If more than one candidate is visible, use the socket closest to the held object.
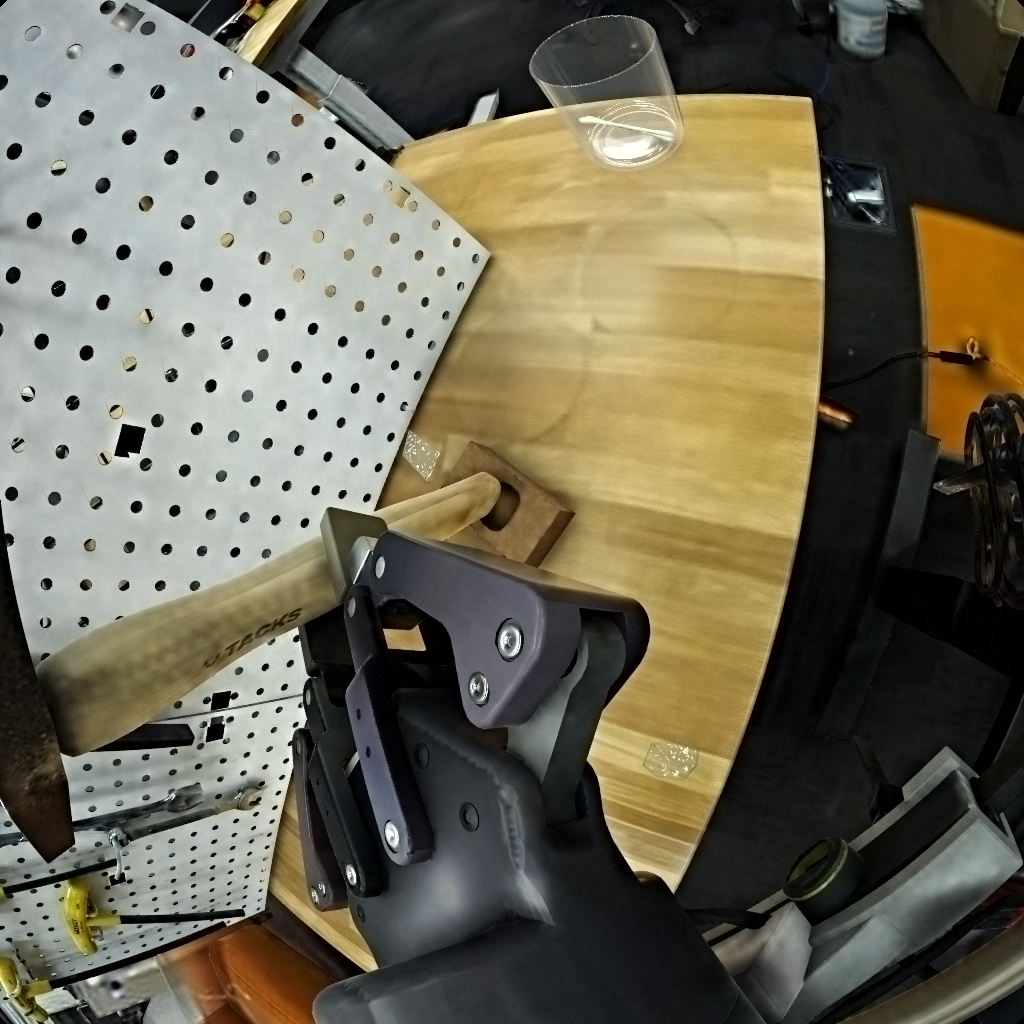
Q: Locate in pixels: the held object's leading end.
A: (482, 494)

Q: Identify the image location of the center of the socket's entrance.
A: (499, 506)

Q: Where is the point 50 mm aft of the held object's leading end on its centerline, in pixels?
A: (448, 510)

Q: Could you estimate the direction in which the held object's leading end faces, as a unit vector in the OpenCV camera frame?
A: [0.28, -0.19, 0.94]

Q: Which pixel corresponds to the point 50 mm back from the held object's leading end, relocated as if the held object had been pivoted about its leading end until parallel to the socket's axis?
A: (432, 484)

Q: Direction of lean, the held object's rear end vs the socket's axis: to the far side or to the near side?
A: near side

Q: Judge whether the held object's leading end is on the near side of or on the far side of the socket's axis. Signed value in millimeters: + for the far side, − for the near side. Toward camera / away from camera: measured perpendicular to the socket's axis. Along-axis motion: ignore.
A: 5.7

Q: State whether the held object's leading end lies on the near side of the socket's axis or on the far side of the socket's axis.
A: far side

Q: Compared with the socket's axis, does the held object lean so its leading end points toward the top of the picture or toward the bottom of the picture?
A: up

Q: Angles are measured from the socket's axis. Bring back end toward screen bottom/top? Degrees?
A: Toward screen top, 13°

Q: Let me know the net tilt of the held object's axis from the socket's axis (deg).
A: 19°

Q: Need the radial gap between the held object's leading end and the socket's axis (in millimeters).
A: 7.9 mm
